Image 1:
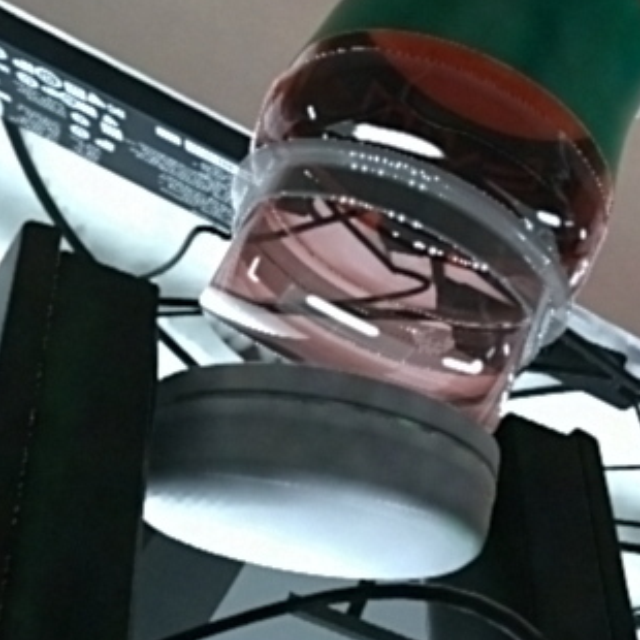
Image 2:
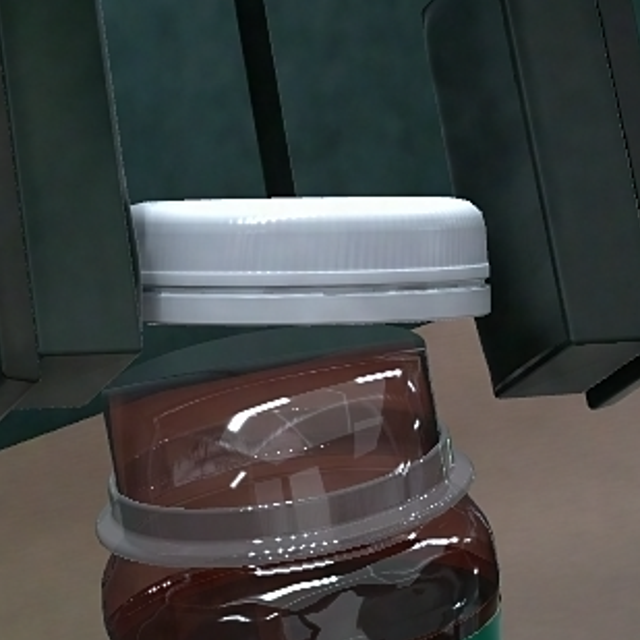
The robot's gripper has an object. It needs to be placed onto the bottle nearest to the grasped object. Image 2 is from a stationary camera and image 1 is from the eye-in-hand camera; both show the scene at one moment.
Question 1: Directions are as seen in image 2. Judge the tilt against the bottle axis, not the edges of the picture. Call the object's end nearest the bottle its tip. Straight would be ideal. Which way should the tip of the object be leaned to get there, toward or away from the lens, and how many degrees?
Away from the lens, 11°
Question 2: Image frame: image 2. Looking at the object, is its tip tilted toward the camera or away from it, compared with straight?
toward
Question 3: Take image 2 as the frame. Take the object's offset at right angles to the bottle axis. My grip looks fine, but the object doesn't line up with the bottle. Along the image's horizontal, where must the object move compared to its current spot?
To the left of it.
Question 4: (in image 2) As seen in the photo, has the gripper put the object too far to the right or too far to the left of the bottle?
It has put it too far to the right.
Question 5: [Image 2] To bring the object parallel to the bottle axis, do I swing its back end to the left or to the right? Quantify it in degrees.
8° left
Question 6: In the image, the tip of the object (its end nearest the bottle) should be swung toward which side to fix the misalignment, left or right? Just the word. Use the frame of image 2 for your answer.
right
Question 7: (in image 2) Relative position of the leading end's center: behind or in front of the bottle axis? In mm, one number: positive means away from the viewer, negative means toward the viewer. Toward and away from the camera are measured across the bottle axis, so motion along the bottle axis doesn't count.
-4
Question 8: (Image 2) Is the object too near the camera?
Yes
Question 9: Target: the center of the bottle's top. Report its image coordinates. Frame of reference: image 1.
(347, 366)
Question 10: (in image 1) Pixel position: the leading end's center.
(321, 433)
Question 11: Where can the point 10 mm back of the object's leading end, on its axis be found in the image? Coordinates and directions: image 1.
(306, 519)
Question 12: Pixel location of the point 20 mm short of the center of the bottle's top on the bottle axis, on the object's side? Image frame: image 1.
(272, 533)
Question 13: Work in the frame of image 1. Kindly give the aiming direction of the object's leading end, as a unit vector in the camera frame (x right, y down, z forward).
[0.13, -0.90, 0.42]
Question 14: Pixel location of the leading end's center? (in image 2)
(299, 316)
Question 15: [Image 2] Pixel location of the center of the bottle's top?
(262, 368)
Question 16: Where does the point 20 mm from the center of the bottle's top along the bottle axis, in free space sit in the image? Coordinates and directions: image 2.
(233, 187)
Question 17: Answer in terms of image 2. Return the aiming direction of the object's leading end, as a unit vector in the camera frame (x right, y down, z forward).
[0.02, 1.00, 0.04]
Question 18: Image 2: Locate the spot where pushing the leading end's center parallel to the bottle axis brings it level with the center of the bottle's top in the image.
(308, 371)
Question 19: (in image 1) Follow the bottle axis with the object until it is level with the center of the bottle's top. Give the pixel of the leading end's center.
(342, 385)
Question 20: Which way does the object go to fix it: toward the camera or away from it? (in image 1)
Toward the camera, 6 mm.
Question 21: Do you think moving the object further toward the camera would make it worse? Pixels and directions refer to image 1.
No
